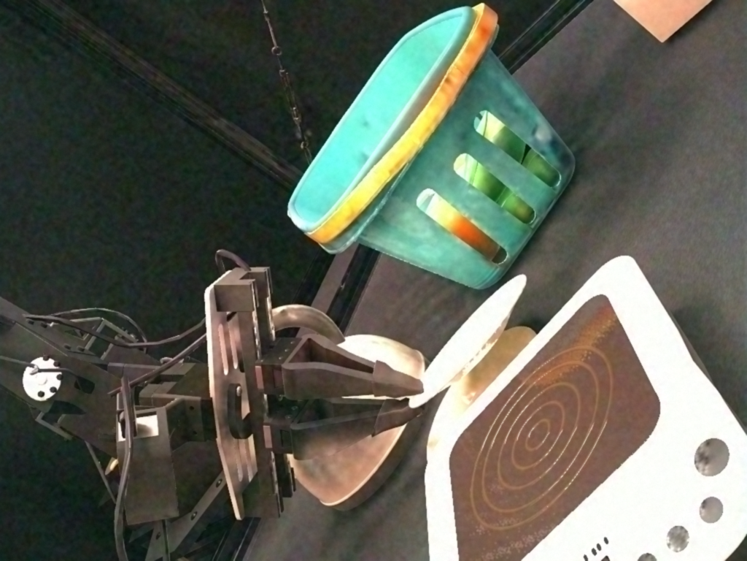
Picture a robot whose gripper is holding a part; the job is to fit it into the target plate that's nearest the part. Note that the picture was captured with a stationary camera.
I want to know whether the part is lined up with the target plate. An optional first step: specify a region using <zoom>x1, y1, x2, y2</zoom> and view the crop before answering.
<zoom>320, 201, 680, 561</zoom>
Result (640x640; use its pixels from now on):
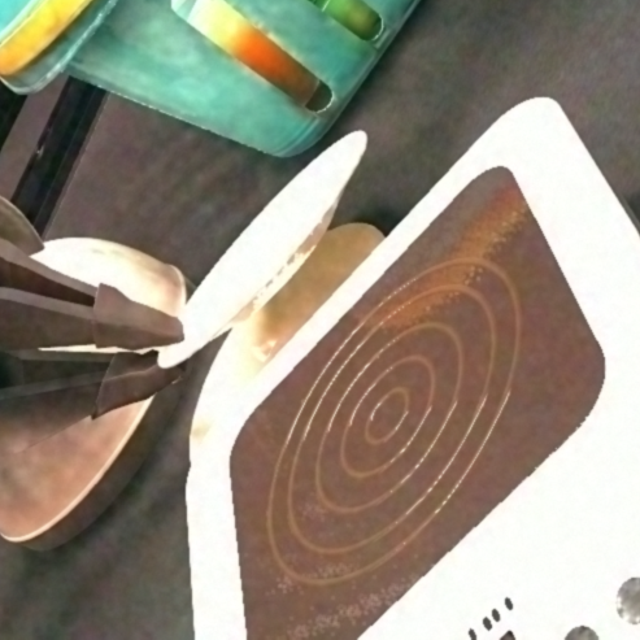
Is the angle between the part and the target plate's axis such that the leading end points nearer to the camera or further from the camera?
Nearer
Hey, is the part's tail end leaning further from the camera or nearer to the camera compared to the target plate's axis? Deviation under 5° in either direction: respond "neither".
Further
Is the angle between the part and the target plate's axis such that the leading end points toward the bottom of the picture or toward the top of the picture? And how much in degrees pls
Down, 7°
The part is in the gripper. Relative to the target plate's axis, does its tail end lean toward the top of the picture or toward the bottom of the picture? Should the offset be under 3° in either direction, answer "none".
Up
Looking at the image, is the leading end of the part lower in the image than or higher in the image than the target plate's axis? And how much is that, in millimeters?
Higher, 22.1 mm
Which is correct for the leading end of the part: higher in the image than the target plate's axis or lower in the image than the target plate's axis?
Higher
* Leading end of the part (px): (281, 266)
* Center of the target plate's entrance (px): (284, 352)
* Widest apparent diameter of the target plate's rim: 287 px
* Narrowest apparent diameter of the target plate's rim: 116 px
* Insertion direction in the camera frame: [0.80, 0.55, 0.24]
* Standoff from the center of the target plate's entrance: 16.6 mm
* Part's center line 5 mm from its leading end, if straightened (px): (269, 258)
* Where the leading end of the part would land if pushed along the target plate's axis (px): (321, 294)
